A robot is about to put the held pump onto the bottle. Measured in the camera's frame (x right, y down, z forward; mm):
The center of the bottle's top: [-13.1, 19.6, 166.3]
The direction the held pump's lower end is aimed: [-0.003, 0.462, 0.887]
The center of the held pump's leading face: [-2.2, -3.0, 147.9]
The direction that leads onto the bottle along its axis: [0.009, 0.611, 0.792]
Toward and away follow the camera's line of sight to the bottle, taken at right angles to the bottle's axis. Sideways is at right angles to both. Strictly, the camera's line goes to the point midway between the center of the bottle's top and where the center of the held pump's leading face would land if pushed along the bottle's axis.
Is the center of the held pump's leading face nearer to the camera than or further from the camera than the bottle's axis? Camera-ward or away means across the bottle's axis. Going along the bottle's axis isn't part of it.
further
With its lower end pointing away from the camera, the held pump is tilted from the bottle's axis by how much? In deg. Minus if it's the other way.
10
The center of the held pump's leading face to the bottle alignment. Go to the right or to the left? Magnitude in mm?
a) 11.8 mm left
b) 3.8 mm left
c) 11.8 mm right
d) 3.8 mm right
a
